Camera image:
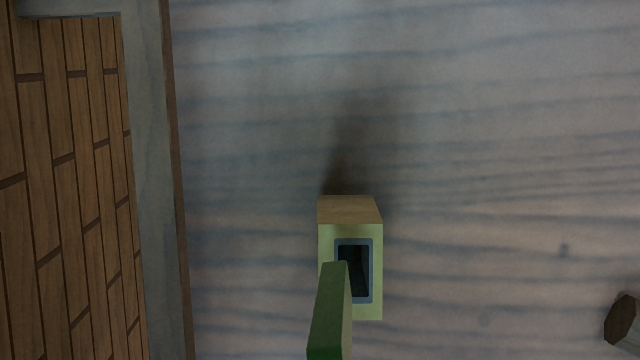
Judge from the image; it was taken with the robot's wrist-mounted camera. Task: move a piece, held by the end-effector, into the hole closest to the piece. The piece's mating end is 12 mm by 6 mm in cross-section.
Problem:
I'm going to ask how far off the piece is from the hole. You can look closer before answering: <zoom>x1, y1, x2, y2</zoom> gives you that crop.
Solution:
<zoom>250, 220, 390, 360</zoom>
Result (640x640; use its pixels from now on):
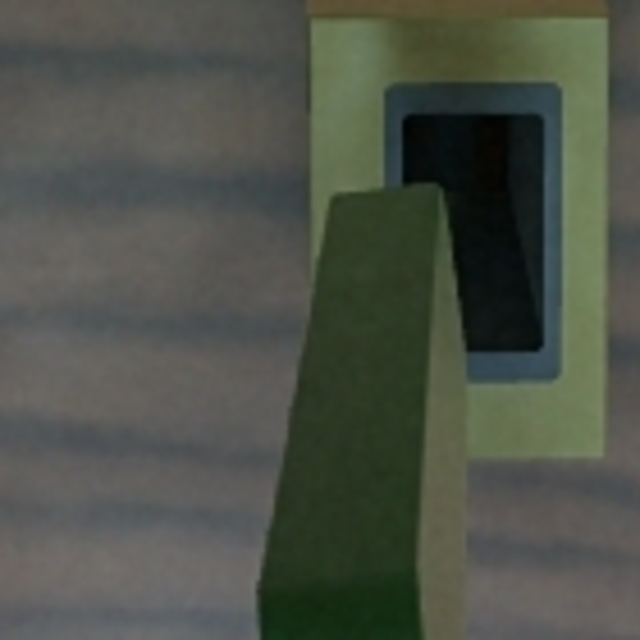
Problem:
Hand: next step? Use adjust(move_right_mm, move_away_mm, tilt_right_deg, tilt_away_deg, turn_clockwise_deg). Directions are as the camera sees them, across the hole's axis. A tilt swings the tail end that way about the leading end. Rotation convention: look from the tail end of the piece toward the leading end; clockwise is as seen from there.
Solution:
adjust(4.4, 0.9, 3, 2, 7)
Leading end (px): (400, 285)
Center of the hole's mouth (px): (473, 233)
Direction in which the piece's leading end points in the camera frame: [0.05, -0.14, 0.99]
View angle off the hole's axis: 16 degrees
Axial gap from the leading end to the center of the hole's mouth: 11 mm
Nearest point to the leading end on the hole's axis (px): (483, 291)
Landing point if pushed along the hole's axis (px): (394, 227)
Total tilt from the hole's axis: 3 degrees
